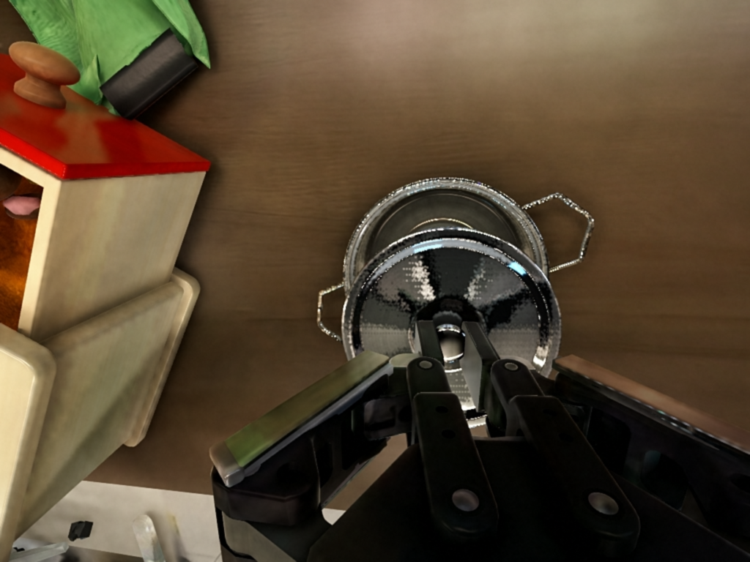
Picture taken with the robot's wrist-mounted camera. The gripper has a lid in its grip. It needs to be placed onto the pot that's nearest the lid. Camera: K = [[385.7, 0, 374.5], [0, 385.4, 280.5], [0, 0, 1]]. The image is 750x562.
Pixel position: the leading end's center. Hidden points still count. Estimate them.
[446, 333]
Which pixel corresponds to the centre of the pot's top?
[441, 281]
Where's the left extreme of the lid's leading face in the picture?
[342, 334]
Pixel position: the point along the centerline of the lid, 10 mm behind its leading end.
[447, 342]
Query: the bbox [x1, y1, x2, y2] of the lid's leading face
[342, 226, 560, 426]
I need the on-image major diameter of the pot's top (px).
207 px
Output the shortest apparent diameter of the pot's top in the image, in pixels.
192 px
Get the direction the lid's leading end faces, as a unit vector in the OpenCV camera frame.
[0.14, -0.26, 0.95]
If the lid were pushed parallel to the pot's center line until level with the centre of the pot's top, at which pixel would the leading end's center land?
[446, 317]
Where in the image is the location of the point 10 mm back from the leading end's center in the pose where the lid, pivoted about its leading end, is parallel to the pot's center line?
[447, 343]
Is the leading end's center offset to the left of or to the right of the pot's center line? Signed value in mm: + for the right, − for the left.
1.9
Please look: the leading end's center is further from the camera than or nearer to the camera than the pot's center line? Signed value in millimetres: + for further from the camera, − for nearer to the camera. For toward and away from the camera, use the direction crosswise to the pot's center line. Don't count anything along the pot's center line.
18.8
